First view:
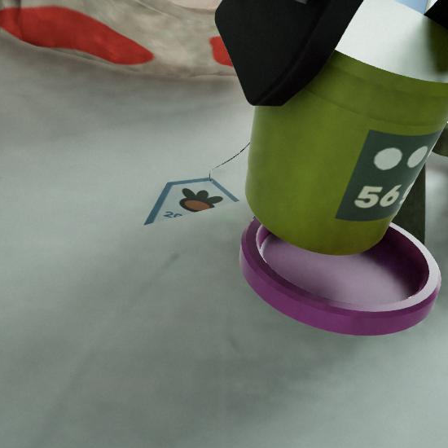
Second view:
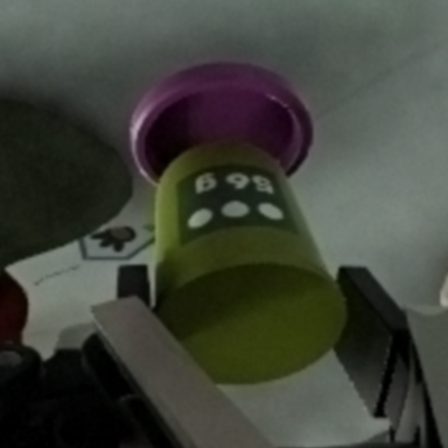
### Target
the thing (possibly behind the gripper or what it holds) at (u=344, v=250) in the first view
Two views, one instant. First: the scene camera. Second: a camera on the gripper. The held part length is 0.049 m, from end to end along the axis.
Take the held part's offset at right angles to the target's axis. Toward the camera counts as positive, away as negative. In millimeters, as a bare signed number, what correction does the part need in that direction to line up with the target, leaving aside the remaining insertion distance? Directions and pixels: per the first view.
8.8
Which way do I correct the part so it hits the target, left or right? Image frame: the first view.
right
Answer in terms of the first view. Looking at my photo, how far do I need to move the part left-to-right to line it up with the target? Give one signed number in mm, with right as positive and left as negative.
+9.5 mm
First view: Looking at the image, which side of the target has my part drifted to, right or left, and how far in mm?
Left, 9.5 mm
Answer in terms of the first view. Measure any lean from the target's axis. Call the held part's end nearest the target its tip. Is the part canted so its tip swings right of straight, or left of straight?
Left
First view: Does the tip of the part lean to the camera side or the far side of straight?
It leans to the far side, by 7°.
